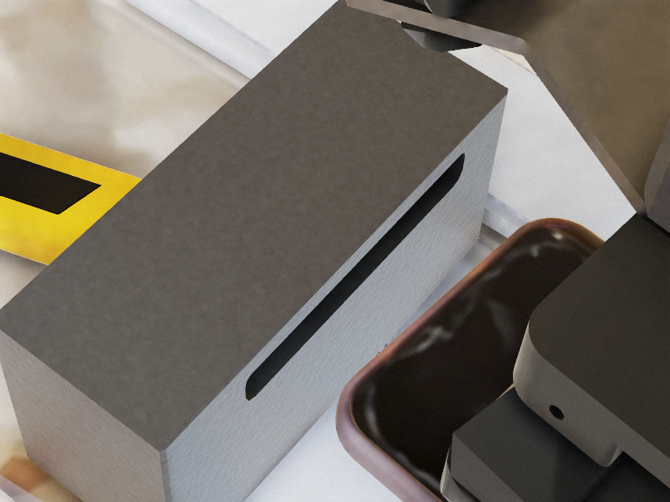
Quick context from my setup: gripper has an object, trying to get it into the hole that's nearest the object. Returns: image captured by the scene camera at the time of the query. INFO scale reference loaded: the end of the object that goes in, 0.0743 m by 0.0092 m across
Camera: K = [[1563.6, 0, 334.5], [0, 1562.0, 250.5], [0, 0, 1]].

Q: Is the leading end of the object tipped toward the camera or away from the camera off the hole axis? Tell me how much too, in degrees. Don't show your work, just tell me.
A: away, 2°
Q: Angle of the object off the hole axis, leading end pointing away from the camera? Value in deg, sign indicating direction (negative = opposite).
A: 2
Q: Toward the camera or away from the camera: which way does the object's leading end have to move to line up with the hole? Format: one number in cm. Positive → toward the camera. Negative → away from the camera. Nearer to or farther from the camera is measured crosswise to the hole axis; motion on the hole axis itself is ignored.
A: -0.83
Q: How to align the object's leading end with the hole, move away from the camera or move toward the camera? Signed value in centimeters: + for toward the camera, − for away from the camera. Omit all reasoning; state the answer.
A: -0.83
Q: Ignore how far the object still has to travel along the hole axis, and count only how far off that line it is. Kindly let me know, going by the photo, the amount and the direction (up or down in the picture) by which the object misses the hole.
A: Up, 2.9 mm
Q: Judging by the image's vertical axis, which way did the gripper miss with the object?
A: Up
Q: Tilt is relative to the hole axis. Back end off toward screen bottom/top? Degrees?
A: Toward screen bottom, 4°
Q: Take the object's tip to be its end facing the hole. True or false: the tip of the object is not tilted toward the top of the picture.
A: False
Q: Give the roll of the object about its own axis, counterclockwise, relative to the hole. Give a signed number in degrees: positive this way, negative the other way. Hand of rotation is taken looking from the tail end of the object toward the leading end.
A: -3
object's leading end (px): (434,307)
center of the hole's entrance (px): (360,273)
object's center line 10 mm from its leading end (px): (472,336)
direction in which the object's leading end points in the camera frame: [-0.73, -0.59, 0.35]
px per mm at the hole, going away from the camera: 1.4
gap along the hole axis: 2.01 cm
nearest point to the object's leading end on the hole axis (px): (435,324)
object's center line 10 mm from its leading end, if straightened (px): (474,334)
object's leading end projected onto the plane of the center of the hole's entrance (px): (357,255)
